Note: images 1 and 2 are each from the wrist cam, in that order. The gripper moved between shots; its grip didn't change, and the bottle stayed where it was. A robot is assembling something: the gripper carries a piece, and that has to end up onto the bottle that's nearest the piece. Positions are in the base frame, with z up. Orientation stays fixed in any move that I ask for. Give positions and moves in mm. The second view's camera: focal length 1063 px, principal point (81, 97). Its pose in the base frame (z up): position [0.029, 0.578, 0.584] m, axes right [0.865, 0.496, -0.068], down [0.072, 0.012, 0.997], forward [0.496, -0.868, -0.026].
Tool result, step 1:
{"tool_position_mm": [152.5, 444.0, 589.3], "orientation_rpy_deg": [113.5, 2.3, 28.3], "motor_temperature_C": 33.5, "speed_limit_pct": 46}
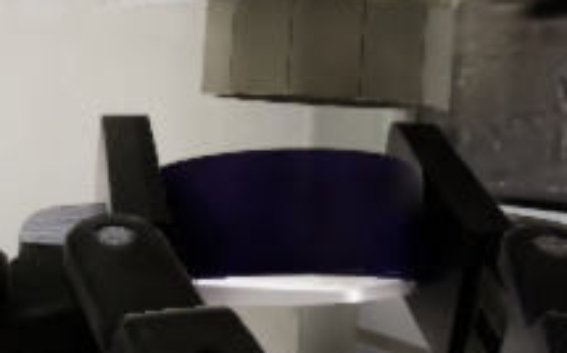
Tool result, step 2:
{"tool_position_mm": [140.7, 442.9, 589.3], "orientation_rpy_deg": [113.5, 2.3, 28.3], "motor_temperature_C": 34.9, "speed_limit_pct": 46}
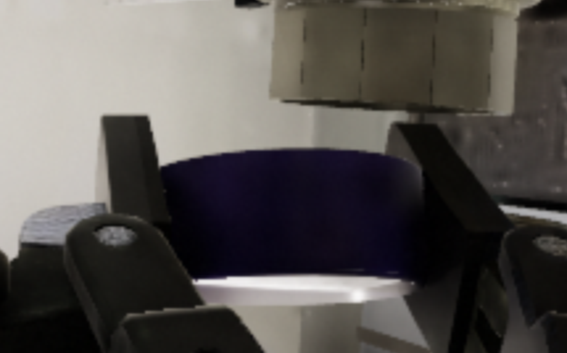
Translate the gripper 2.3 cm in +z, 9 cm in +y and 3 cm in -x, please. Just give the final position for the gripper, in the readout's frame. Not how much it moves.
[110.7, 532.9, 612.3]

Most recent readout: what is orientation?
[113.5, 2.3, 28.3]
